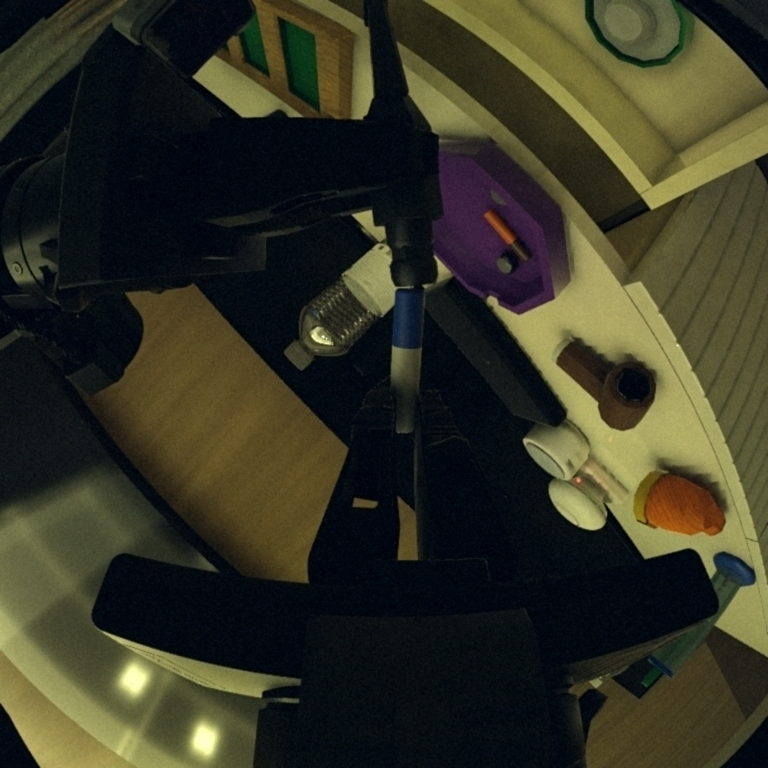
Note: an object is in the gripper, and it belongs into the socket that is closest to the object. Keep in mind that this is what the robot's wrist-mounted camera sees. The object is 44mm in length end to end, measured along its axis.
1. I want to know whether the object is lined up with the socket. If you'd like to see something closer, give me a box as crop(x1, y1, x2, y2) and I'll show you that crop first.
crop(330, 250, 490, 410)
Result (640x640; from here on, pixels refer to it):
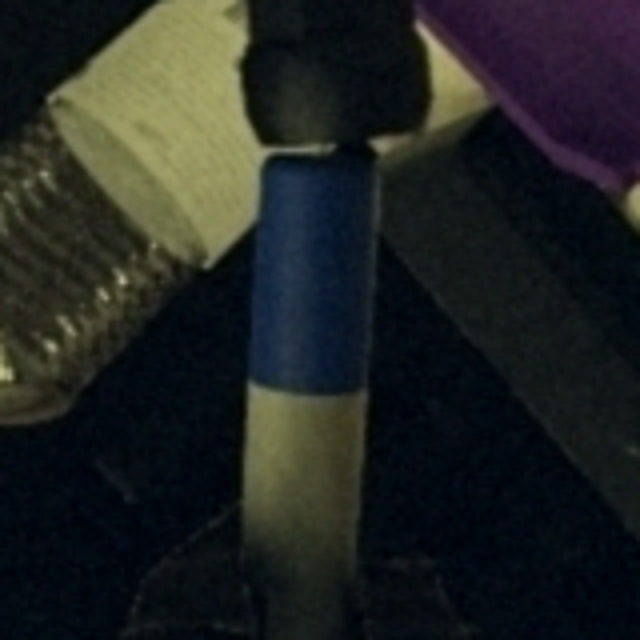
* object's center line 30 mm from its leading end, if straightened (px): (366, 545)
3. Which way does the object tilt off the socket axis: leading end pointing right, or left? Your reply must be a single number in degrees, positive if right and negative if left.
10.1
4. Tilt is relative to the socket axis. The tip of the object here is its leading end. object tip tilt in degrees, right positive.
10.1
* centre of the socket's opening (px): (343, 136)
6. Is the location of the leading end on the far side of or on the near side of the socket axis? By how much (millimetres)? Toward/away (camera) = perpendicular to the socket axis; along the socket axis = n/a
Hard to tell from this view: probably between 19.0 mm to the near side and 3.0 mm to the far side. I'd look again from closer, or from another side.
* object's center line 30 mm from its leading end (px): (298, 546)
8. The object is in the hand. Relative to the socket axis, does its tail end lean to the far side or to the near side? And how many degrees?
far side, 0.5°
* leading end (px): (320, 156)
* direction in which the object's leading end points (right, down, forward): [0.04, -0.95, -0.32]
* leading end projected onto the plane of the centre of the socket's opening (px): (318, 140)
